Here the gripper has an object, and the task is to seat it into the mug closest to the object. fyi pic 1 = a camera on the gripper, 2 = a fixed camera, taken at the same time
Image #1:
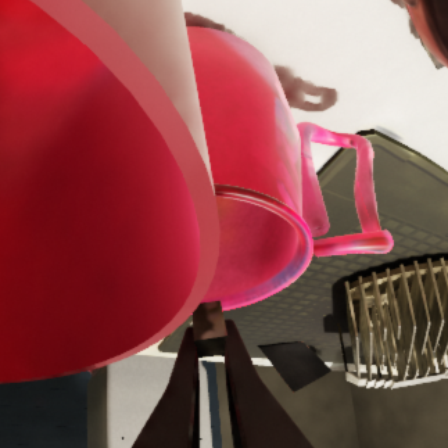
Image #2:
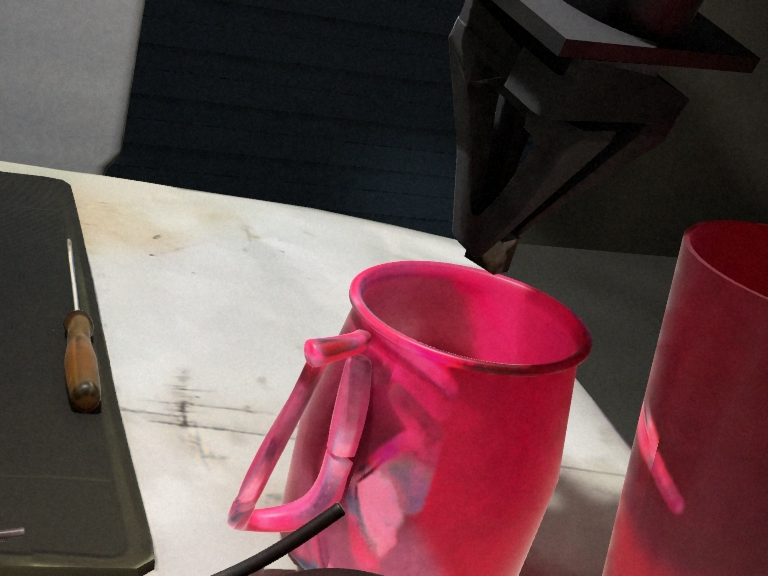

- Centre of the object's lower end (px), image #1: (206,313)
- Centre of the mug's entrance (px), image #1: (191,265)
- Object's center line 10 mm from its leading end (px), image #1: (208,338)
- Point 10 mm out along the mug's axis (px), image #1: (192,289)
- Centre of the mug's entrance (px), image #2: (471,311)
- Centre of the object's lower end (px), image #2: (486,263)
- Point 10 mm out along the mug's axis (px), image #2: (477,287)
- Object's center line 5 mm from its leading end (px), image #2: (491,250)
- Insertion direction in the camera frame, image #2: [-0.21, 0.91, 0.35]
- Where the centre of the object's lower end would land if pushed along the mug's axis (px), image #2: (472,318)
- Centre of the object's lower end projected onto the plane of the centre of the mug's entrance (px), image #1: (203,258)
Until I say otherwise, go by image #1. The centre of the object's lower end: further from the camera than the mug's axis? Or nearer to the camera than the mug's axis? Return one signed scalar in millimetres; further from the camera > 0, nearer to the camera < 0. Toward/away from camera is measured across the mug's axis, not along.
-5
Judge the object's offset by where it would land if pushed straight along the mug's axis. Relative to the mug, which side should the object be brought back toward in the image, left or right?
Left
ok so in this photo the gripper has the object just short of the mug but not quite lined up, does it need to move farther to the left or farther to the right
farther to the left
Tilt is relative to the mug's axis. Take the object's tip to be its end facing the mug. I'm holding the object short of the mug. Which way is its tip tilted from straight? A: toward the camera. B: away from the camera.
B
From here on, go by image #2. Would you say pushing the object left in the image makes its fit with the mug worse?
No
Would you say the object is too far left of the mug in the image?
No
